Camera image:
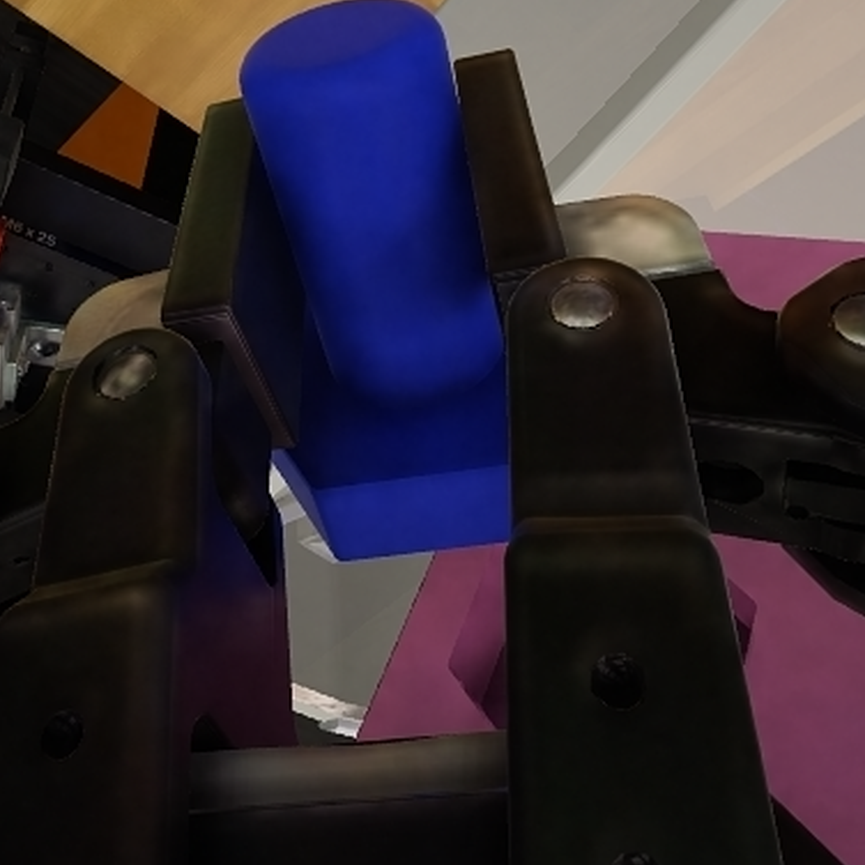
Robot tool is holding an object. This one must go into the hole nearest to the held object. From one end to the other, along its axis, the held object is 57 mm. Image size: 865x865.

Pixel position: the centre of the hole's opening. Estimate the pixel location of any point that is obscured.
(595, 636)
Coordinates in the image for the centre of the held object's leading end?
(434, 414)
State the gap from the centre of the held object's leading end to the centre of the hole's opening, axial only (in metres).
0.0581
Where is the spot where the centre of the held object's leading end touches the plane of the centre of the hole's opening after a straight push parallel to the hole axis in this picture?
(555, 610)
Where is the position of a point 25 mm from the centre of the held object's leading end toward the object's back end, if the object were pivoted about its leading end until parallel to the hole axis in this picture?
(361, 296)
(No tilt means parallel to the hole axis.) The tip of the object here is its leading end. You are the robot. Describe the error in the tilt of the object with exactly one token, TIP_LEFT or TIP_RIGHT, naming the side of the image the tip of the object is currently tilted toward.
TIP_LEFT
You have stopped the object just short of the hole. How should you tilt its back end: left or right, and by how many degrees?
Left, 12°
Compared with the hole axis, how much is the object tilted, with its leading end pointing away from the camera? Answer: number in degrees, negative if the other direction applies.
-4
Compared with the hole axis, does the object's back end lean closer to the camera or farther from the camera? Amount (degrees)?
4° farther
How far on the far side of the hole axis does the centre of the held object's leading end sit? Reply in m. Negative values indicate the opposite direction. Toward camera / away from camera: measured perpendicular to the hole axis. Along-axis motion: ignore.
+0.0070
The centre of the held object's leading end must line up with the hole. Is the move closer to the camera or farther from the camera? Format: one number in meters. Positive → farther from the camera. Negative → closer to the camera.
-0.0070
